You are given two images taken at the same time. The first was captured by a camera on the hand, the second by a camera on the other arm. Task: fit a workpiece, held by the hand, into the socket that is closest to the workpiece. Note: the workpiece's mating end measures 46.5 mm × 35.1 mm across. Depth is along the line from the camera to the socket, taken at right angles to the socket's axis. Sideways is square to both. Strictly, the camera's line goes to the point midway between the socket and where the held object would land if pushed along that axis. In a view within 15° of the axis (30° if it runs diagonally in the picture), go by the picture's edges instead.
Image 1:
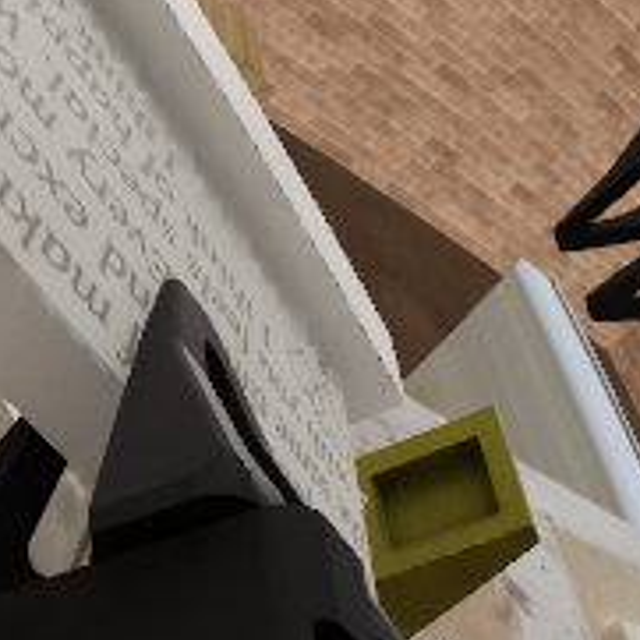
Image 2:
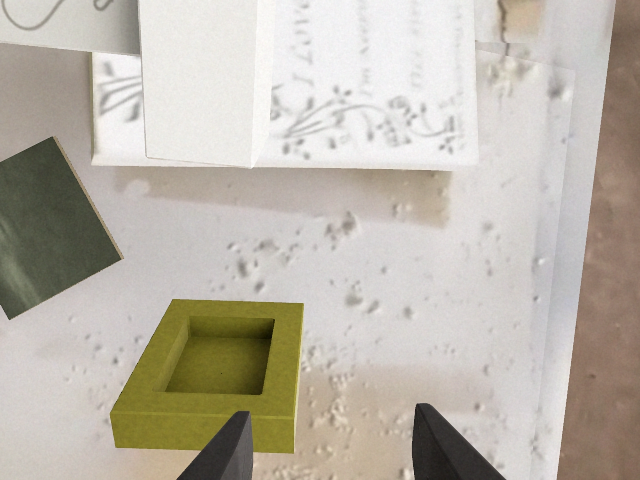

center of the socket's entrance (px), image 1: (432, 493)
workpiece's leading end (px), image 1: (339, 392)
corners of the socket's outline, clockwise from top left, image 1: (369, 476), (477, 434), (500, 512), (385, 554)
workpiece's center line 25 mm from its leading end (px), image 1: (311, 349)
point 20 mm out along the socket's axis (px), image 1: (417, 471)
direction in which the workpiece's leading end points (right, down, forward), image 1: [0.48, 0.62, 0.62]
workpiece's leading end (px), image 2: (214, 146)
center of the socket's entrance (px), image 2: (220, 350)
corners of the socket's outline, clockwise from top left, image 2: (186, 315), (275, 318), (261, 395), (150, 391)
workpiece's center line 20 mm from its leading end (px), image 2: (214, 89)
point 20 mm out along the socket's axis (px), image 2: (217, 309)
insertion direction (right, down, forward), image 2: [-0.03, 0.92, 0.40]
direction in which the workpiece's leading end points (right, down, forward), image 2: [-0.10, 0.90, 0.42]
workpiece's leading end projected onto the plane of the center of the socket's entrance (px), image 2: (224, 340)
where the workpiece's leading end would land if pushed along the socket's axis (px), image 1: (415, 499)

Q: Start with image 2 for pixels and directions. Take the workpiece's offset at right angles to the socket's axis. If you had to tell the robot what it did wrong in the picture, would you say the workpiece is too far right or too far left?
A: I'd say it's too far right.

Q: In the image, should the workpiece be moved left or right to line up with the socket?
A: Left

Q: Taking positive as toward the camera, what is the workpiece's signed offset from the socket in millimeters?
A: -7.5 mm

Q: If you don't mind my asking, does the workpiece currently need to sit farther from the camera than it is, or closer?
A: closer

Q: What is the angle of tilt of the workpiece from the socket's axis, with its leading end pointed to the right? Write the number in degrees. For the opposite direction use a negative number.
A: -4

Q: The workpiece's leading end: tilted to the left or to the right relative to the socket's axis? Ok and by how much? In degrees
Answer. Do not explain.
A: left, 4°

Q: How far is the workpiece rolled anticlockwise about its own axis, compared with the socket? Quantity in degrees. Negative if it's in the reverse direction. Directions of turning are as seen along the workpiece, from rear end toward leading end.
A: 0

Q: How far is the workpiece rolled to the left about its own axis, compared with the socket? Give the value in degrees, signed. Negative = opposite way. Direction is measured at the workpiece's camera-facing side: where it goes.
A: 0

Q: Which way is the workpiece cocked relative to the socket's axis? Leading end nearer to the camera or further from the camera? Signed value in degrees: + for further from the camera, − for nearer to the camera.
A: 2

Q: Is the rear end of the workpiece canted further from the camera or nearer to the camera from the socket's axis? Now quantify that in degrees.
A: nearer, 2°
